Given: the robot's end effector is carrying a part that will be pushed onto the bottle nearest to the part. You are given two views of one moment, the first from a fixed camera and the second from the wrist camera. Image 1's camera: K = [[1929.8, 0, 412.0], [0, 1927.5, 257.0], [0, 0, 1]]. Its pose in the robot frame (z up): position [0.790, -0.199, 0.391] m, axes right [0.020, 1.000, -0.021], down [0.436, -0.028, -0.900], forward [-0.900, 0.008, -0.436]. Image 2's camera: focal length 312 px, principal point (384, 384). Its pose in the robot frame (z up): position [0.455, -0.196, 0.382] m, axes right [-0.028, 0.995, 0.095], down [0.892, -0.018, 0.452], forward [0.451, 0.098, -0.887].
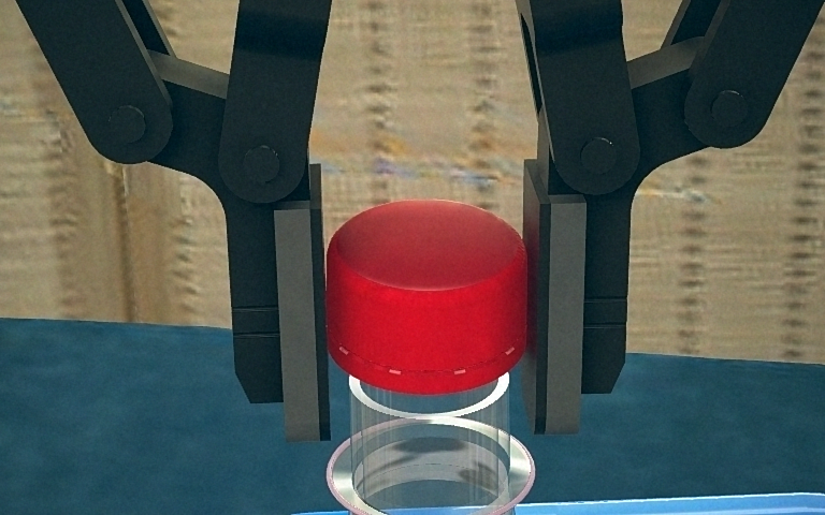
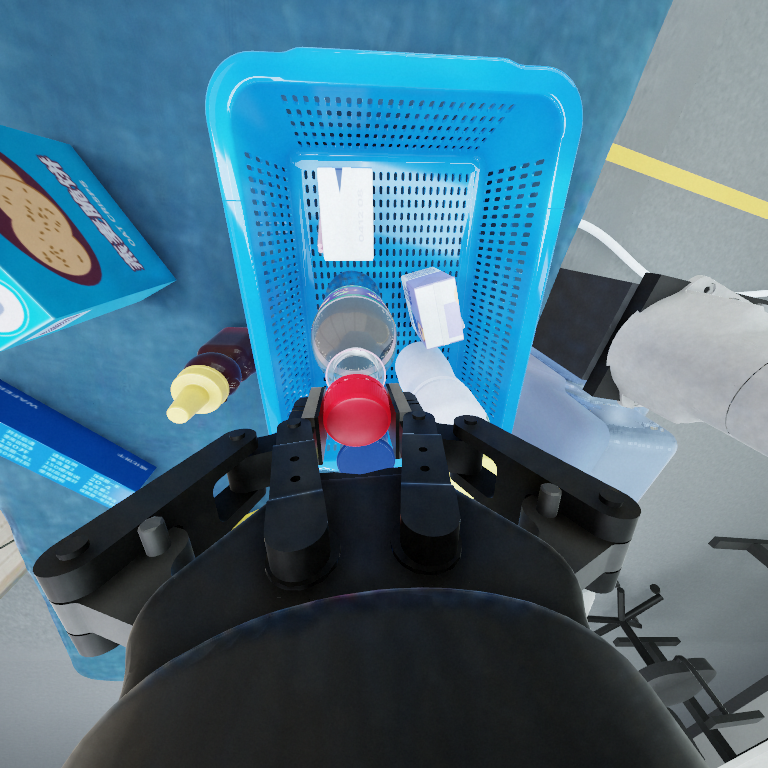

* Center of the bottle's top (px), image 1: (429, 378)
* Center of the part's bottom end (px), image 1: (425, 338)
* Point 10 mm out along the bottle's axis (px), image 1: (427, 321)
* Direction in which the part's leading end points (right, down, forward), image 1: [-0.01, 0.86, 0.51]
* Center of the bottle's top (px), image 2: (356, 391)
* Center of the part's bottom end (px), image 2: (356, 401)
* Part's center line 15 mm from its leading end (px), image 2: (357, 420)
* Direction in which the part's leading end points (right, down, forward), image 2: [-0.12, -0.53, 0.84]
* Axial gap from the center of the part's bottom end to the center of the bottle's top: 7.7 mm
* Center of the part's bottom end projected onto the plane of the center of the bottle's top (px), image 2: (355, 393)
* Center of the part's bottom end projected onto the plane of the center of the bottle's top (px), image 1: (426, 382)
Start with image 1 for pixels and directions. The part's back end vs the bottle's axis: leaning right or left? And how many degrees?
Right, 2°
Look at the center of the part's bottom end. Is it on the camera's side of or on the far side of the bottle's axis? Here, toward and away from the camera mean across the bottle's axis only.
Camera's side
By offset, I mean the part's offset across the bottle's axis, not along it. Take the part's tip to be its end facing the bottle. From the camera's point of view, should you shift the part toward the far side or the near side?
The far side
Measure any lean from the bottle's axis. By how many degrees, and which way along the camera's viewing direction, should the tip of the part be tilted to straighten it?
5° toward the camera
